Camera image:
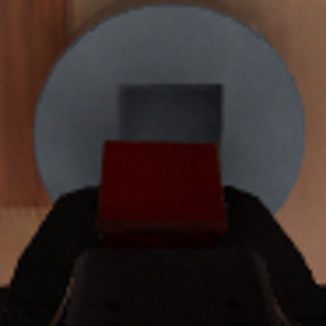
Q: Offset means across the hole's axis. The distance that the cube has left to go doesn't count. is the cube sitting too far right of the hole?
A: no
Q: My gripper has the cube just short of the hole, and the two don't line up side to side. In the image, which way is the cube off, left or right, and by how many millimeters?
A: Left, 4.3 mm
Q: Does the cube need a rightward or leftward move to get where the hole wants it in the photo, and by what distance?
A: Rightward, 4.3 mm
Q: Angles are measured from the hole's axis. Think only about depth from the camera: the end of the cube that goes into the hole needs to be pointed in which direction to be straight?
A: Away from the camera
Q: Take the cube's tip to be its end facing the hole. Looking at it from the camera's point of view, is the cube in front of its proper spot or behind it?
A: behind
